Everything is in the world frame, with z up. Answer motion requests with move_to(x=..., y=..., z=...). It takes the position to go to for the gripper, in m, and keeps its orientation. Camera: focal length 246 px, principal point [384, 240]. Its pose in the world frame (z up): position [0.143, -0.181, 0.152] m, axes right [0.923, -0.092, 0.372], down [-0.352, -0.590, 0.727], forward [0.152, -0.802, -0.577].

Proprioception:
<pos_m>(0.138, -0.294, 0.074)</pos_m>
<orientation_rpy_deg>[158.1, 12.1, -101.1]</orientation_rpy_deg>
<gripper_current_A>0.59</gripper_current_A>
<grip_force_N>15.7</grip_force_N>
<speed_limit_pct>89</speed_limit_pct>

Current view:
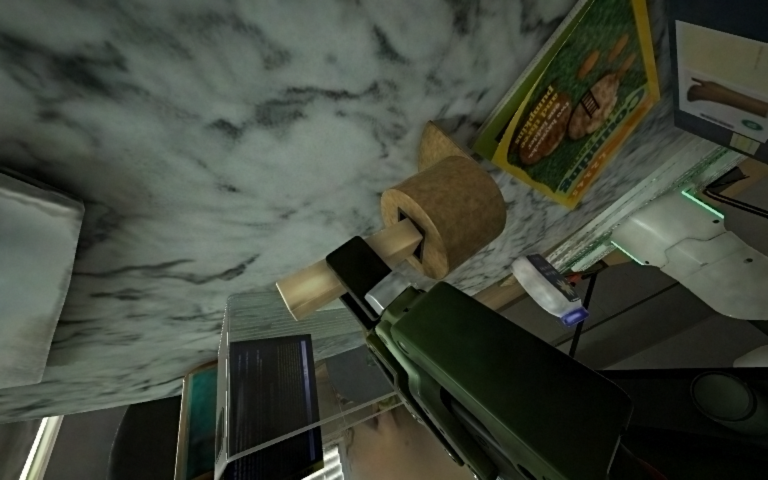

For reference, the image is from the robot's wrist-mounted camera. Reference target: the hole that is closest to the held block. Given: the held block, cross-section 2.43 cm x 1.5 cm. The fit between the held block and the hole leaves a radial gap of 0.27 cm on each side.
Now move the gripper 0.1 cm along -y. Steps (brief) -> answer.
Now at (0.138, -0.294, 0.074)
Move by (0.000, -0.001, 0.000)
x: 0.138 + 0.000 = 0.138
y: -0.294 - 0.001 = -0.295
z: 0.074 + 0.000 = 0.074
Final answer: move_to(x=0.138, y=-0.295, z=0.074)
